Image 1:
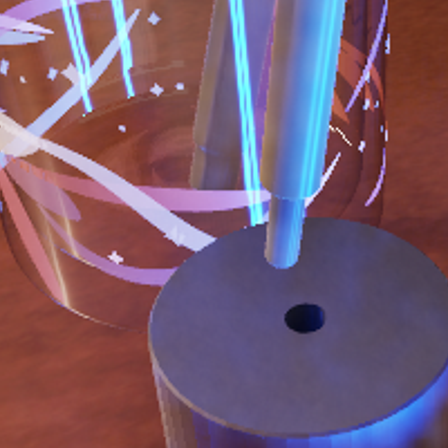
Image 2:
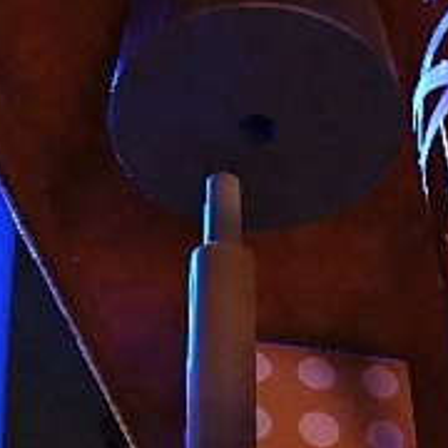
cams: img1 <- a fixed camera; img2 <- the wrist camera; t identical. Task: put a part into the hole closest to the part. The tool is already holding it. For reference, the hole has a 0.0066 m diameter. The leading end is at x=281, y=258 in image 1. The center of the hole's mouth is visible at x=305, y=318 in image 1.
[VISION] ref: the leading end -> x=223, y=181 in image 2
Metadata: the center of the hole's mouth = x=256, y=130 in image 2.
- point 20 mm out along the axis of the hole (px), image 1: x=298, y=225
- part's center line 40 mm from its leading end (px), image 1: x=308, y=27
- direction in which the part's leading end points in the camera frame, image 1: [-0.20, 0.73, 0.65]
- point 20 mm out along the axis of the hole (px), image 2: x=258, y=207
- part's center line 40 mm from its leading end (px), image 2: x=221, y=427
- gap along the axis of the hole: 19 mm
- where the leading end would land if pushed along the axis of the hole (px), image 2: x=225, y=109
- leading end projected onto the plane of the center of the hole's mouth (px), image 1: x=289, y=347
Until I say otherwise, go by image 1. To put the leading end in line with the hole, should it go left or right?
right
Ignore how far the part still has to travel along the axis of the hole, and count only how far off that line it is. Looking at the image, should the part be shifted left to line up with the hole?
No
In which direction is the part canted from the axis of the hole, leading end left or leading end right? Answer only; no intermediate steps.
left
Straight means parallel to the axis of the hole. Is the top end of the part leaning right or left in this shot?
Right.
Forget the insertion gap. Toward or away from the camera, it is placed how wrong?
Too much toward the camera
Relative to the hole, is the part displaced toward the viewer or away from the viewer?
Toward the viewer
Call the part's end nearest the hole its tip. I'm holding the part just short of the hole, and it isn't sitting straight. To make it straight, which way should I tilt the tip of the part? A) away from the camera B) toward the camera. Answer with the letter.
A
